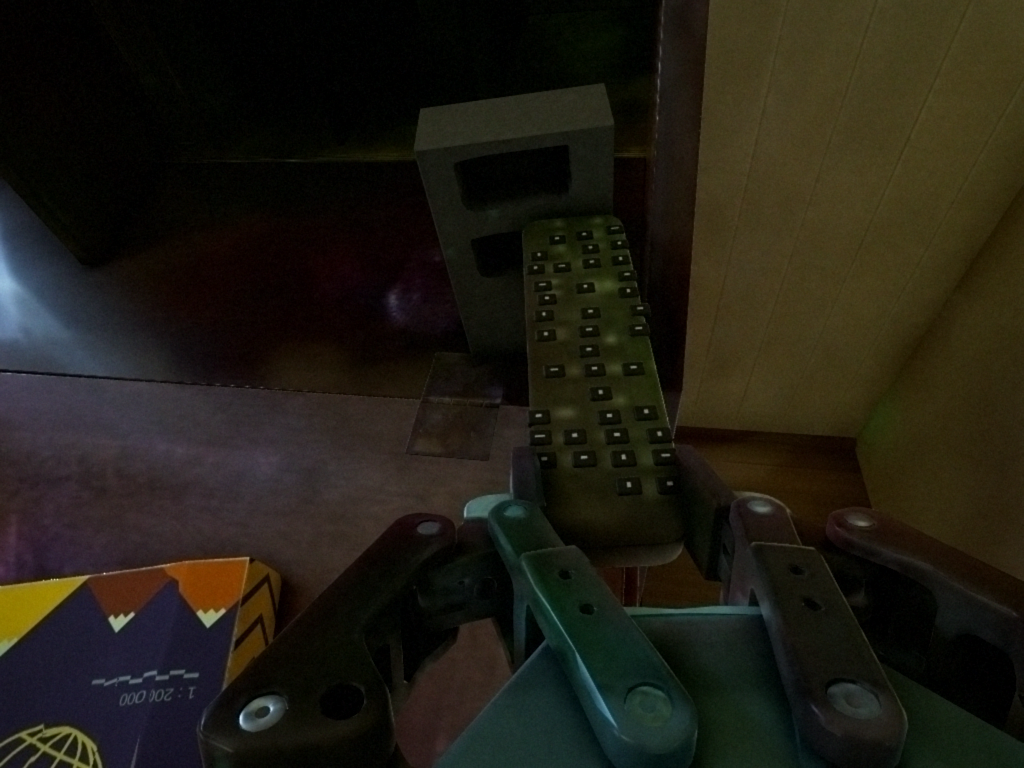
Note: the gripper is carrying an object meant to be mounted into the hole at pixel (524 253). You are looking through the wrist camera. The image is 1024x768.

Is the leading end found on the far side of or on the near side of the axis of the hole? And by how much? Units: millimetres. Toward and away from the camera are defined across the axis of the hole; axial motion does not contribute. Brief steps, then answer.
Leading end at x=570, y=233, hole at x=524, y=253
Gap along the axis ≈ 2.1 mm
Pushed straight in, it lands at x=570, y=230
Its miss has a component of 17.3 px to the near side
Scale that way ≈ 1.86 px/mm
Offset = 17.3 / 1.86 = 9.3 mm
Answer: 9.3 mm to the near side

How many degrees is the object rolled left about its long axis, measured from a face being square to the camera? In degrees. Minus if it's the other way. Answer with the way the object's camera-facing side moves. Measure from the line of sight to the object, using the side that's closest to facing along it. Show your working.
Across its leading end, its midline runs from x=530, y=237 to x=611, y=230
Square to the camera, that would run from x=531, y=240 to x=611, y=226
So it's rolled about 5° right
Answer: -5

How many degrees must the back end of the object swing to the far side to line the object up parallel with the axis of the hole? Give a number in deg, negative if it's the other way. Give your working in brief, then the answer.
If it were straight, the object would be seen about 38° from end-on
It's seen about 37° from end-on
Its back end leans 38 - 37 = 1° to the near side, so its leading end points to the far side
Answer: +1

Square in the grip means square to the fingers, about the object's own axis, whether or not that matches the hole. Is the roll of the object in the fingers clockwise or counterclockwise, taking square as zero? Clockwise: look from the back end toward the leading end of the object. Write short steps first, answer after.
Across its leading end, its midline runs from x=530, y=237 to x=611, y=230
Square in the fingers, that would run from x=530, y=233 to x=611, y=234
So it's rolled about 7° counterclockwise
Answer: counterclockwise

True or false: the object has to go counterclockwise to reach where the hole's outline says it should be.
True.
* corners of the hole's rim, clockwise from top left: x=469, y=236, x=574, y=224, x=576, y=268, x=479, y=279
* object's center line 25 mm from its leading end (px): x=576, y=272
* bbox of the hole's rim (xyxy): [469, 224, 576, 279]
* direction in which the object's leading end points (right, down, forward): [-0.02, -0.78, 0.63]
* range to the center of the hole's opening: 25.8 cm
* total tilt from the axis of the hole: 1°
